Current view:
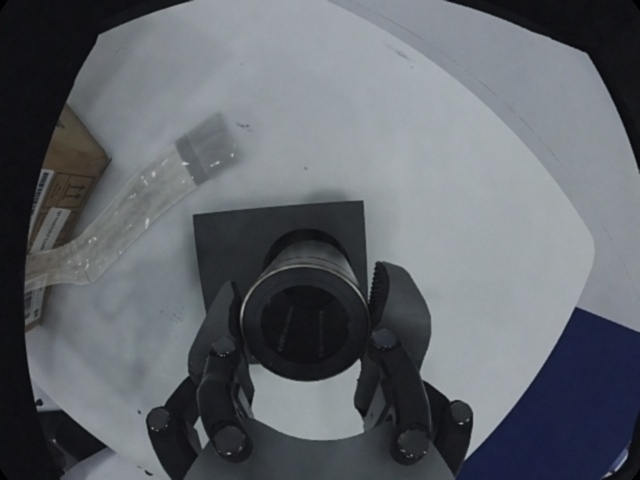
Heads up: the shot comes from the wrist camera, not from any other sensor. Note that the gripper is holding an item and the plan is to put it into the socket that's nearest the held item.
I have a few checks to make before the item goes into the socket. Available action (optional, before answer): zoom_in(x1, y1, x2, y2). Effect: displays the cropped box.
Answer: zoom_in(200, 190, 380, 370)
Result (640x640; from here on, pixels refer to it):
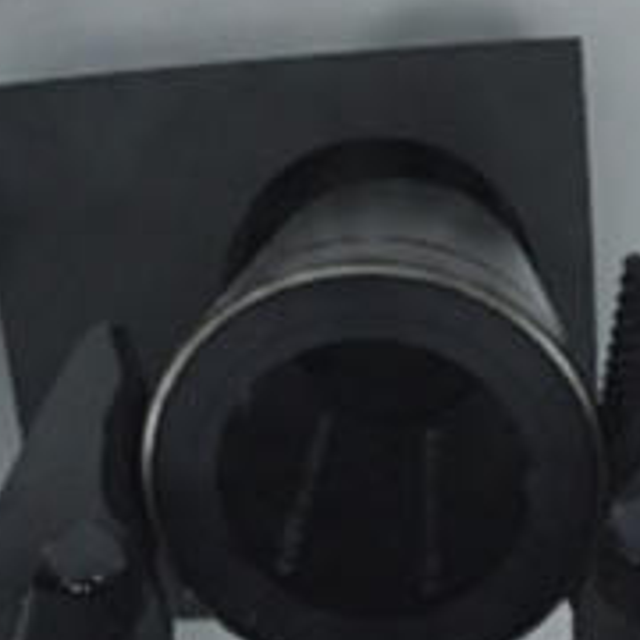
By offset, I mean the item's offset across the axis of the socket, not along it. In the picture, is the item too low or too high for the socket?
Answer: It's too low in the picture.
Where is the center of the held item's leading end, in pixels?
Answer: (394,322)
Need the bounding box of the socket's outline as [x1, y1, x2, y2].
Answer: [222, 136, 537, 443]
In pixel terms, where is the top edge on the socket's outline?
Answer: (379,136)
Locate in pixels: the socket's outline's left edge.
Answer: (222,296)
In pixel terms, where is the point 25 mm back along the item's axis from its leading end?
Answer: (388,366)
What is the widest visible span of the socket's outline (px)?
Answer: 315
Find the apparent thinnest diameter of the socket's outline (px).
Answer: 305
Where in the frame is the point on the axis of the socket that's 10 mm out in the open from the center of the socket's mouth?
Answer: (381,309)
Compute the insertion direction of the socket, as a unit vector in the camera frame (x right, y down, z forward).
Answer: [-0.07, -0.10, 0.99]
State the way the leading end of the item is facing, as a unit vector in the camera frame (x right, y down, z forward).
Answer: [0.00, -0.12, 0.99]
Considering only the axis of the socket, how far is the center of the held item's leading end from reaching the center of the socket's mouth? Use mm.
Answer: Can't tell exactly when looking along the axis: about 0 to 13 mm. A look from the side would help.
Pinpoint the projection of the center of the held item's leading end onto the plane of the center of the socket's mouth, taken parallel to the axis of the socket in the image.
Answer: (393,318)
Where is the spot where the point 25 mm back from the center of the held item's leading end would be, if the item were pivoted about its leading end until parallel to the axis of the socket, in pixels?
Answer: (400,364)
